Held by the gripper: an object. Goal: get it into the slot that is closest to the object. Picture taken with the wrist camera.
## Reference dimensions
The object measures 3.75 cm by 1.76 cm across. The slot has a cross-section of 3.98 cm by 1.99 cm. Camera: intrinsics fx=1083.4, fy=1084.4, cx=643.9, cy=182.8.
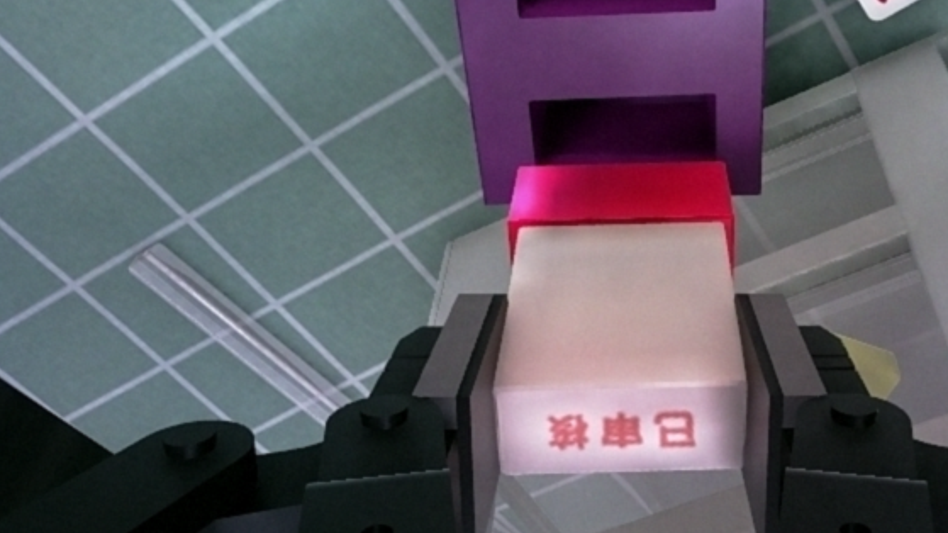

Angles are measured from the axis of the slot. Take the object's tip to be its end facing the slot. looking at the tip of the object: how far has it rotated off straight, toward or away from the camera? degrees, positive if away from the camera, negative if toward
+7°
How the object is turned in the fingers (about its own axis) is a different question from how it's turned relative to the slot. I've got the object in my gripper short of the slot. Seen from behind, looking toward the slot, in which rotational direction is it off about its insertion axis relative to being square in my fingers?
Counter-clockwise
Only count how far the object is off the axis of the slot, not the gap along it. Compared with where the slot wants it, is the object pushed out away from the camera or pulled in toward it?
Pulled in
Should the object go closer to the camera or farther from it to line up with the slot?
Farther
